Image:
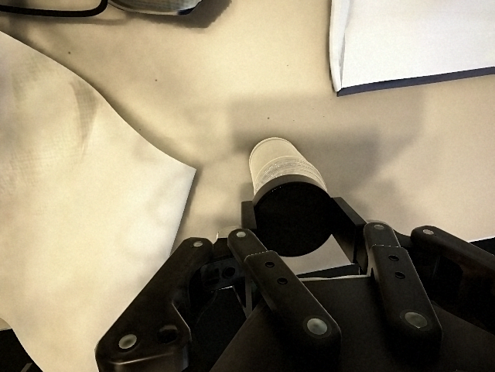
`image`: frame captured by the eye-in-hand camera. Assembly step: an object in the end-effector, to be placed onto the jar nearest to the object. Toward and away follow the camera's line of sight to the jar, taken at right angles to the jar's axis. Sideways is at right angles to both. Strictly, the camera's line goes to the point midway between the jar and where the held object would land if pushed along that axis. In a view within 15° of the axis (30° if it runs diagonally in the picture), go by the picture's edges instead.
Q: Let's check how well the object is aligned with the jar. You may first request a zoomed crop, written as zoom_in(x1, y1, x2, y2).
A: zoom_in(220, 120, 360, 260)
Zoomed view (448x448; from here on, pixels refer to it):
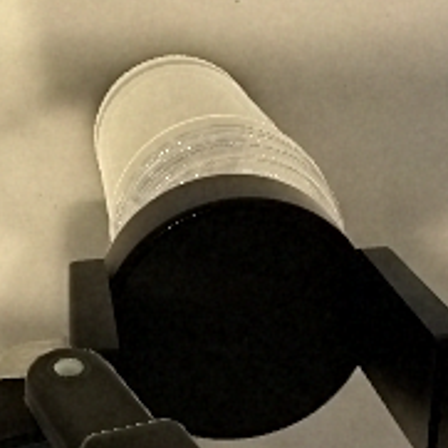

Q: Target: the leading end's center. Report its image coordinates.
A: (225, 294)

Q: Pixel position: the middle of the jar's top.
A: (239, 264)

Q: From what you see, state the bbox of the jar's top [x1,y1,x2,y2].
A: [130, 159, 347, 361]

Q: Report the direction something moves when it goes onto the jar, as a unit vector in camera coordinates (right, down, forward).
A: [-0.04, -0.34, 0.94]

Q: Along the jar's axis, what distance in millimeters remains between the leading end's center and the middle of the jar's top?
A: 4.4 mm

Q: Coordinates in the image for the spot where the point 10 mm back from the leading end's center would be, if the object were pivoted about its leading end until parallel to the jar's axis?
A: (235, 317)

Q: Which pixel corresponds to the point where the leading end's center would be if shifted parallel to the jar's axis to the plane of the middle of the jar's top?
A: (220, 284)

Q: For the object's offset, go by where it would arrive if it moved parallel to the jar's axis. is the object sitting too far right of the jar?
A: no

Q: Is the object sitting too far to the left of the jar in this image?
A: Yes

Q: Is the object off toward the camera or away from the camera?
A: away from the camera

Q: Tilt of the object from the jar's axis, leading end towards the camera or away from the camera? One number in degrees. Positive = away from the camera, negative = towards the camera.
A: -2.5

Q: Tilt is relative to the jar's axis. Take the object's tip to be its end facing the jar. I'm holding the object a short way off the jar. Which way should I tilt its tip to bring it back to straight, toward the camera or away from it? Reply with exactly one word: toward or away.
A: away

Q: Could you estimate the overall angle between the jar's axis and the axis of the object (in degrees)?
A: 2.6
